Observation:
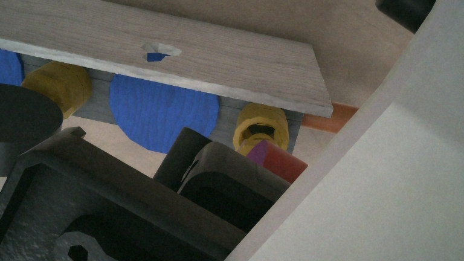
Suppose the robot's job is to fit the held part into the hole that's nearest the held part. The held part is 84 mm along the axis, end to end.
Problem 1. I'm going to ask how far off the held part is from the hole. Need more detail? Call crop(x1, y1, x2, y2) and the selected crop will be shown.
crop(200, 90, 300, 190)
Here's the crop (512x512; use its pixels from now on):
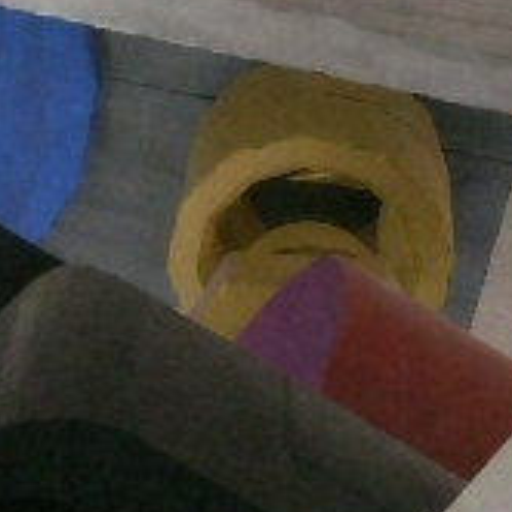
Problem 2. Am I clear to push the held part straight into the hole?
No. Tilt the held part's rear end 5° away from the viewer, pivoting on its leading end. Then guide it straight in.
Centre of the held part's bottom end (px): (309, 283)
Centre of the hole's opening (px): (308, 266)
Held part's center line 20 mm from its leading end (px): (302, 369)
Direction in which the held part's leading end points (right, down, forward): [0.10, -0.36, 0.93]
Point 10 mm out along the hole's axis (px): (305, 313)
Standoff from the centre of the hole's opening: 4.7 mm
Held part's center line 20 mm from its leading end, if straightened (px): (301, 386)
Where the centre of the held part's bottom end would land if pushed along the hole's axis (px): (310, 262)
